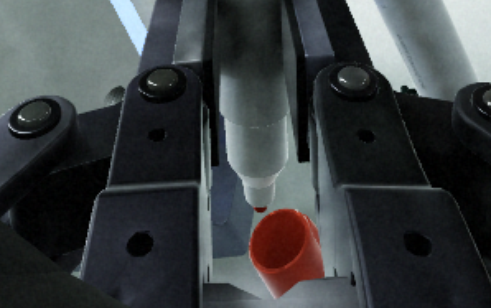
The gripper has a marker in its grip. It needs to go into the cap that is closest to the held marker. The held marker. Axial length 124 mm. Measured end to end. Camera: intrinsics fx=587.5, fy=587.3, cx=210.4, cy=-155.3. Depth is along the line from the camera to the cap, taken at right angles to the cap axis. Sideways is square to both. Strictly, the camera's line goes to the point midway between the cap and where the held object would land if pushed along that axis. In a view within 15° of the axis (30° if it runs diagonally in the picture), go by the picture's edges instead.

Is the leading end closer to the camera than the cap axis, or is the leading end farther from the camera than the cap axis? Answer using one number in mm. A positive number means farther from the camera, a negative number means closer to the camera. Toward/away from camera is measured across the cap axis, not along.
0.1

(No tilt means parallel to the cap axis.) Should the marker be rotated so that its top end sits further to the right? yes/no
no

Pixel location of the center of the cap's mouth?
(278,239)

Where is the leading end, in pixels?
(260,210)

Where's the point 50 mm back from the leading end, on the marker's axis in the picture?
(250,26)

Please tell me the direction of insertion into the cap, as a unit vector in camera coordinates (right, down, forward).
[0.46, 0.85, 0.24]

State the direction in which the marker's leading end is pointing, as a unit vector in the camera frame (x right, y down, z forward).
[0.06, 0.97, 0.22]

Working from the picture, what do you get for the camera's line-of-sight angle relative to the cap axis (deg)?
44.3°

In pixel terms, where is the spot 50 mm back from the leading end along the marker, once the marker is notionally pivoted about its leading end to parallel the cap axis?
(162,53)
